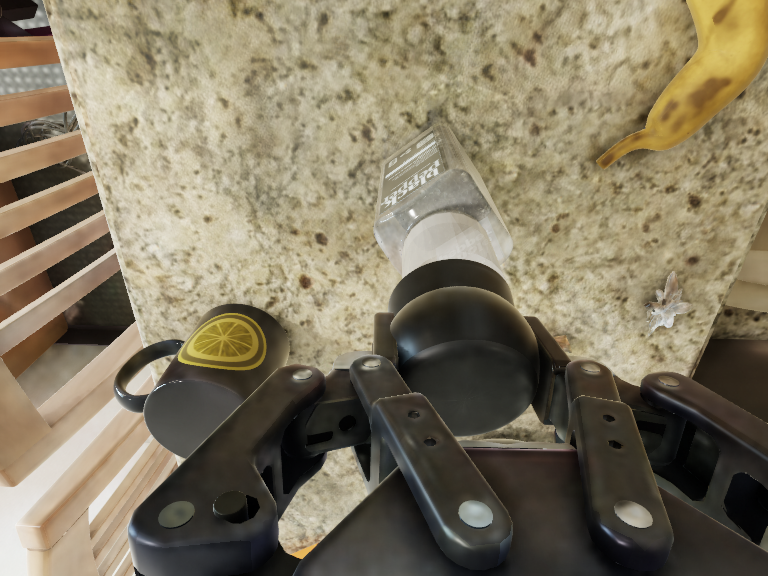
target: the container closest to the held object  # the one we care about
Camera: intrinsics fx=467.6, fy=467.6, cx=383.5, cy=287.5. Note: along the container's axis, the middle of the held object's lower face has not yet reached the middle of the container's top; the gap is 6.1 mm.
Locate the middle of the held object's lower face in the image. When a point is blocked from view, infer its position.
(449, 309)
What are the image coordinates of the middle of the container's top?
(455, 299)
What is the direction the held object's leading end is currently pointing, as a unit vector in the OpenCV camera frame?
[0.00, -0.62, 0.78]
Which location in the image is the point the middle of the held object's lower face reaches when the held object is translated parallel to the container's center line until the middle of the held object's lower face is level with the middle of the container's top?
(448, 300)
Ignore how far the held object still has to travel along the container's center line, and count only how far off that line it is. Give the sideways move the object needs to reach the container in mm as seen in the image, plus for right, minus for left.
+2.8 mm
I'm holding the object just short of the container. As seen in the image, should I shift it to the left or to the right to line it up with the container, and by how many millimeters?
To the right, 2.8 mm
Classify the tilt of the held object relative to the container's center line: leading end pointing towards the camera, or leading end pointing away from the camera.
Towards
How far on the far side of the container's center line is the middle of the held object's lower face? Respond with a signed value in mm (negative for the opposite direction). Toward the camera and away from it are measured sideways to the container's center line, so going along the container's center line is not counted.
+0.1
